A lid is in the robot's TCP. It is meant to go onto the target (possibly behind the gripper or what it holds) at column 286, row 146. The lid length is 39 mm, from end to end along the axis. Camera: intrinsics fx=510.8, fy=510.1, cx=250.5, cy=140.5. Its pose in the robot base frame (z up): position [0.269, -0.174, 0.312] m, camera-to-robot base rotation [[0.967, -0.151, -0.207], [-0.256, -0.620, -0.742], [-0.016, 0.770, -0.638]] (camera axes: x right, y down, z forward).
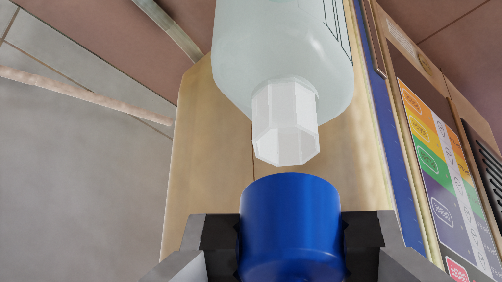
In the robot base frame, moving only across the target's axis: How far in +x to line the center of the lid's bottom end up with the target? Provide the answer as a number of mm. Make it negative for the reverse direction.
-1.8

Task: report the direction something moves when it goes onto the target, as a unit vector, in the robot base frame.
[0.00, 0.00, -1.00]

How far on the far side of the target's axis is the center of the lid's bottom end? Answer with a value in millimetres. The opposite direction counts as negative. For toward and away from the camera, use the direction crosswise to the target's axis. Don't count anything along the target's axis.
-7.7

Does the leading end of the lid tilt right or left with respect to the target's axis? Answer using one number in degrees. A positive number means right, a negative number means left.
+0.1

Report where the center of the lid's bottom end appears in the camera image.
(289, 199)

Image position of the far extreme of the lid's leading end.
(290, 223)

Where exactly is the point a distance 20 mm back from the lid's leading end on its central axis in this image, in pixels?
(291, 262)

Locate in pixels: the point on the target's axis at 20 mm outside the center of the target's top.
(288, 196)

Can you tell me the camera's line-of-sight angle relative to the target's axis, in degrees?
51.0°

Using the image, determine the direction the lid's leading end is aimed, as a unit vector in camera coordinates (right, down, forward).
[0.02, -0.79, 0.62]

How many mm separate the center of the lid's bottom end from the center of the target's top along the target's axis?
26.1 mm

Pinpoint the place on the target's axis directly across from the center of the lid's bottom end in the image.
(288, 213)

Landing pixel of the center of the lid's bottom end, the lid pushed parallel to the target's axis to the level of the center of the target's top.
(286, 131)
